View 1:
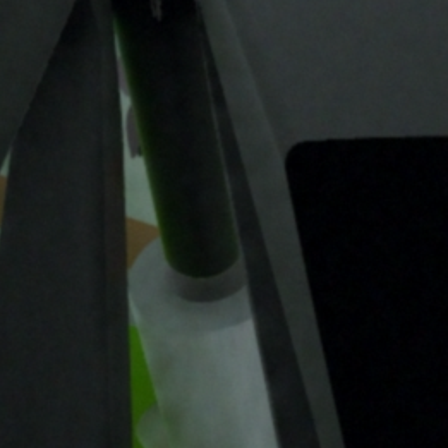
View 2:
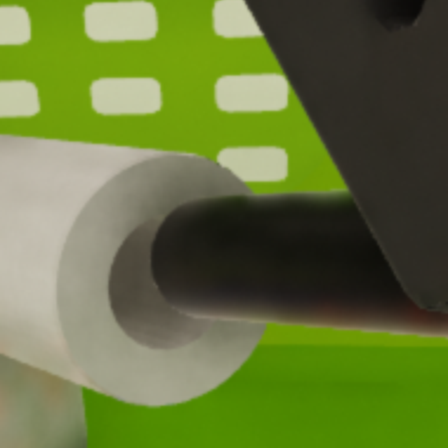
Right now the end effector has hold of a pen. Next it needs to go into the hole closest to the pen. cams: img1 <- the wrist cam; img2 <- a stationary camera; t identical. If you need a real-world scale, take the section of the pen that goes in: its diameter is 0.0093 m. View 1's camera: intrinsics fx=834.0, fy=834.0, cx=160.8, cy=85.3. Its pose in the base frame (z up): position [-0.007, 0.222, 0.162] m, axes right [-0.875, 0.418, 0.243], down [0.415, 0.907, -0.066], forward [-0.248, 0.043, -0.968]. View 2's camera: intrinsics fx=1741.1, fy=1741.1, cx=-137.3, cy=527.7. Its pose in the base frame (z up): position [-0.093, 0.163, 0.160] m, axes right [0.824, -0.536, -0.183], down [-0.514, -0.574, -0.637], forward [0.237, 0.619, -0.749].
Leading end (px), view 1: [204, 252]
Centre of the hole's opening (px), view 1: [208, 270]
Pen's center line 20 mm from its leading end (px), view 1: [179, 119]
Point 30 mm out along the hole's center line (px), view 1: [164, 58]
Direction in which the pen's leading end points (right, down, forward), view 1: [0.16, 0.81, 0.56]
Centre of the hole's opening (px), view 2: [169, 282]
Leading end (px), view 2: [199, 257]
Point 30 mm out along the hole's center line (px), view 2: [388, 335]
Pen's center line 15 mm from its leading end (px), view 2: [300, 259]
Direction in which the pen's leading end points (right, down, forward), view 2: [-0.29, -0.15, 0.94]
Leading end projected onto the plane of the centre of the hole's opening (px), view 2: [169, 251]
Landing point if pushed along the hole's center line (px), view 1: [210, 284]
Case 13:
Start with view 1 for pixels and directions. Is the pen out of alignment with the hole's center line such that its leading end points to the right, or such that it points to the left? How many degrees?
1° left
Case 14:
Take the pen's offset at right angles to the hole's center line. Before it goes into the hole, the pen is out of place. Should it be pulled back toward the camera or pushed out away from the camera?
Pushed out
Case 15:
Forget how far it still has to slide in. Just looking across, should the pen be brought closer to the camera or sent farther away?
farther away
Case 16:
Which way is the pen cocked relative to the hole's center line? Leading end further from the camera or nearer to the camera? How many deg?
6° further
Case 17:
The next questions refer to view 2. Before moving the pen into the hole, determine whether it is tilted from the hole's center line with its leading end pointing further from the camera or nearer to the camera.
Further
